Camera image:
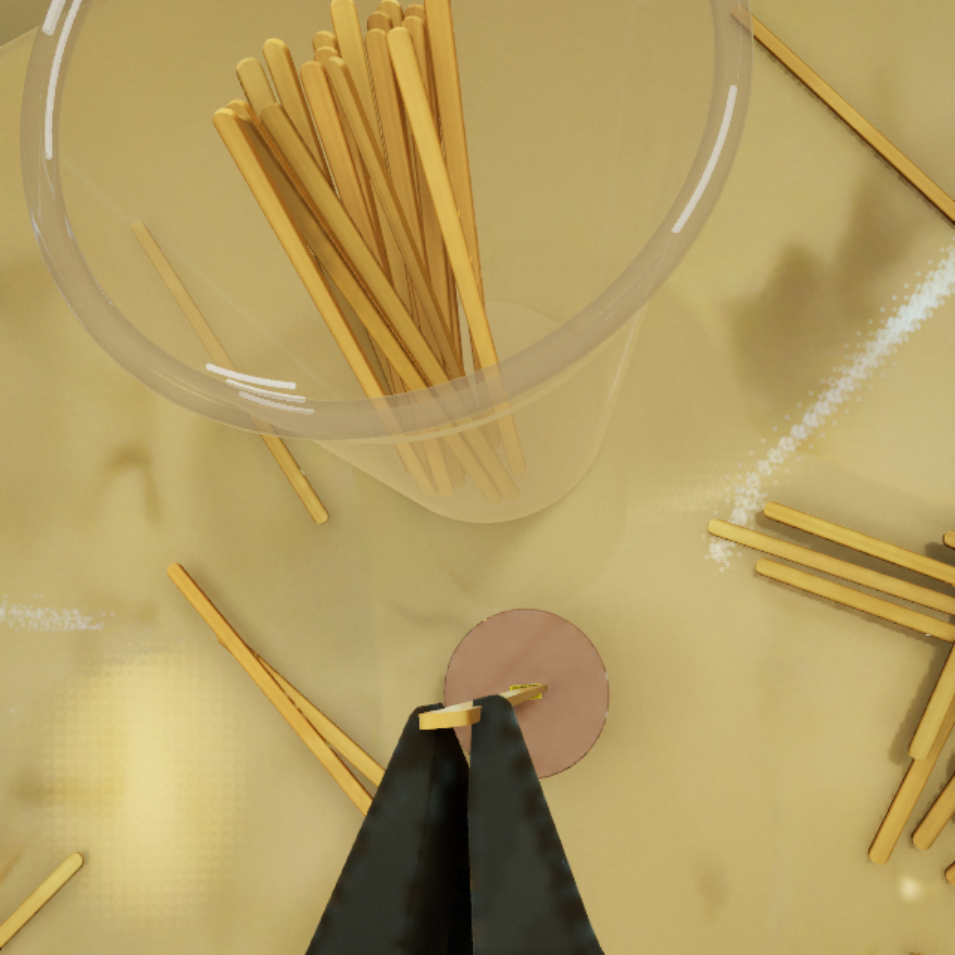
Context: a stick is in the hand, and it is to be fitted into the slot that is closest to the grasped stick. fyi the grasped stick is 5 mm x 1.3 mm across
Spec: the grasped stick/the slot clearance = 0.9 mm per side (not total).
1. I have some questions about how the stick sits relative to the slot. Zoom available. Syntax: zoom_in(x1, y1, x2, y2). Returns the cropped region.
zoom_in(470, 620, 620, 770)
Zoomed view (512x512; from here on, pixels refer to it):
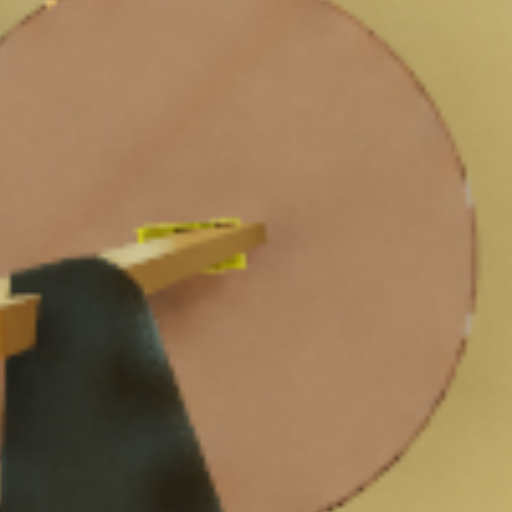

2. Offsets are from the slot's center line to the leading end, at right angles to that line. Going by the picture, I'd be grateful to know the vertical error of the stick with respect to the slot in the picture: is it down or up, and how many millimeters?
Up, 1.0 mm

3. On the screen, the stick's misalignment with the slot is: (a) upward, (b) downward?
(a) upward

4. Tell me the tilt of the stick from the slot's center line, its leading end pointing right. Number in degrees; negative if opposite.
1

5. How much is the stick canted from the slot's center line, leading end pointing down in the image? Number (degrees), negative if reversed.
0

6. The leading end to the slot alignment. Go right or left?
left

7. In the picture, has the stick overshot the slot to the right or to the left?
It has overshot to the right.
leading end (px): (232, 234)
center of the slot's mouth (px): (190, 247)
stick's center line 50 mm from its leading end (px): (173, 254)
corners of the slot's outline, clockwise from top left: (141, 229), (235, 222), (239, 266), (144, 273)
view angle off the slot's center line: 4°
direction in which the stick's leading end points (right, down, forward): [0.13, 0.22, 0.97]

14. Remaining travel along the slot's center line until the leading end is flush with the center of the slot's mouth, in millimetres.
Unclear when looking along the axis: roughly 0 to 12 mm. A look from the side would settle it.
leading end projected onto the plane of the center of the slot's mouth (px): (233, 234)
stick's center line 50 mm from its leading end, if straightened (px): (185, 254)
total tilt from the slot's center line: 1°
